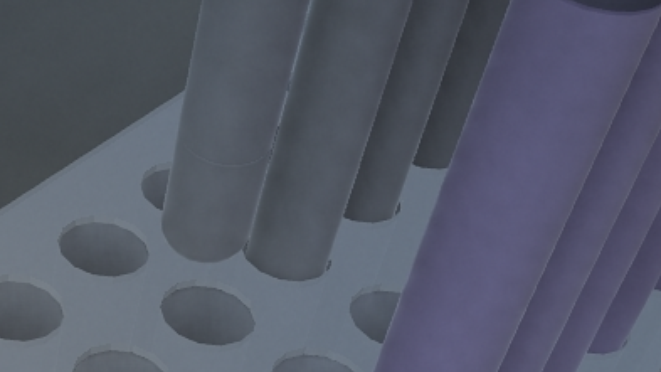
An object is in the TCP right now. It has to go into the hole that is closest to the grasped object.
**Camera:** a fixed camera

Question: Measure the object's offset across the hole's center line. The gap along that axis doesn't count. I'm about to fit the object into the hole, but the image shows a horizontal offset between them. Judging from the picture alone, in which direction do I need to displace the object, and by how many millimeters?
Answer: Right, 2 mm.
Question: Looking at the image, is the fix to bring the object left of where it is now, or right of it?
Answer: The fix is to bring it right.
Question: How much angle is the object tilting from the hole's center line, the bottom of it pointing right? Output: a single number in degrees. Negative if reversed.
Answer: 0
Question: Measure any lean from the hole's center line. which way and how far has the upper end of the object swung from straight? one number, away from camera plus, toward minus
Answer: -6°
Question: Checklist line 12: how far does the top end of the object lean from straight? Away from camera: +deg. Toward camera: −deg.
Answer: -6°
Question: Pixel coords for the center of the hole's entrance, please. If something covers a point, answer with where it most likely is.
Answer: x=208, y=311
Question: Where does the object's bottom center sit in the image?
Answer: x=203, y=236
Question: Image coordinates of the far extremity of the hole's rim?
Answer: x=215, y=280
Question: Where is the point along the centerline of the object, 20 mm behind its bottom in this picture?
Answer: x=239, y=73
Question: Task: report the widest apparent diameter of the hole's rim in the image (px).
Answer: 97 px
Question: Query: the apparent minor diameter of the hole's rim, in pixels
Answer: 64 px
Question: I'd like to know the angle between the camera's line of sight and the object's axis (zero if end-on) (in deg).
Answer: 45 degrees
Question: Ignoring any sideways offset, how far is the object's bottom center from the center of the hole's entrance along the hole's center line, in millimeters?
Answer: 10 mm
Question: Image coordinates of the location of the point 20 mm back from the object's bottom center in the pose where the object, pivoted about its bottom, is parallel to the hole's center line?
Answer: x=244, y=60
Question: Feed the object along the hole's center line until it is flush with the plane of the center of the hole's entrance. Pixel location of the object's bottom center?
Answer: x=186, y=309
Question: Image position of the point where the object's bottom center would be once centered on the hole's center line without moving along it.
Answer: x=226, y=238
